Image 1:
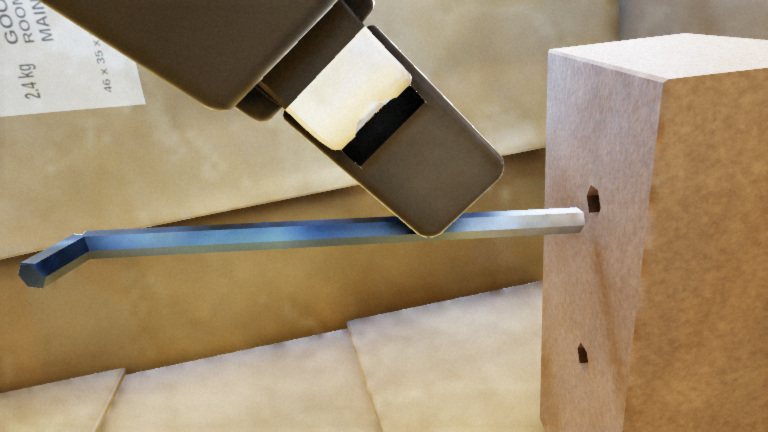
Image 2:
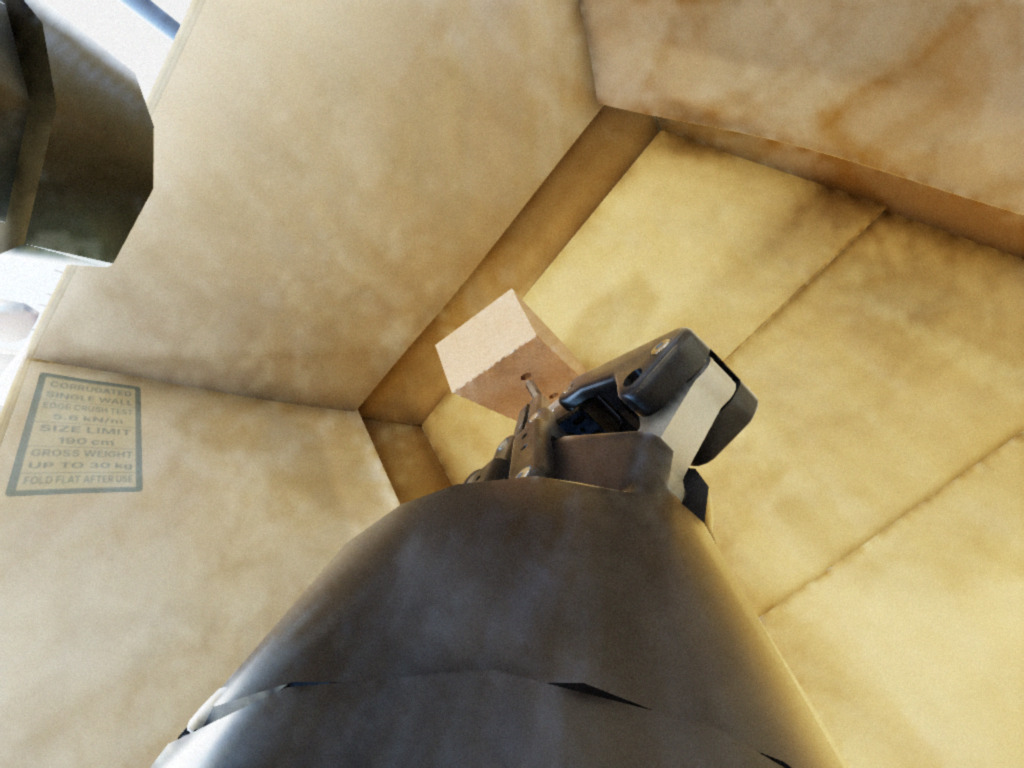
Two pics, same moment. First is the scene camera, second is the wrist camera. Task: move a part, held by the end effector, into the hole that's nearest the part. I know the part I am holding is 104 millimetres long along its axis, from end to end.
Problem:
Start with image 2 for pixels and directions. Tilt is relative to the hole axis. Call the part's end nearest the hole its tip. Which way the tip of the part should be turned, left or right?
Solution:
It should be turned to the right.
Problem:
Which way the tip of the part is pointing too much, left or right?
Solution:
It points too much to the left.
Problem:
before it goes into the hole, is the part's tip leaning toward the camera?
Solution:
no
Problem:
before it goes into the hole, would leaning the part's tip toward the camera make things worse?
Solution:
no
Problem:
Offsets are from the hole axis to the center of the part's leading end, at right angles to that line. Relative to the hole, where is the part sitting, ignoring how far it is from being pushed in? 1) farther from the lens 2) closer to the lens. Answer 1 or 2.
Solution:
1
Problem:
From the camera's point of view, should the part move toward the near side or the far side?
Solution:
Toward the near side.
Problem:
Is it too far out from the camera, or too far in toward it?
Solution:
Too far out from the camera, 4 mm.
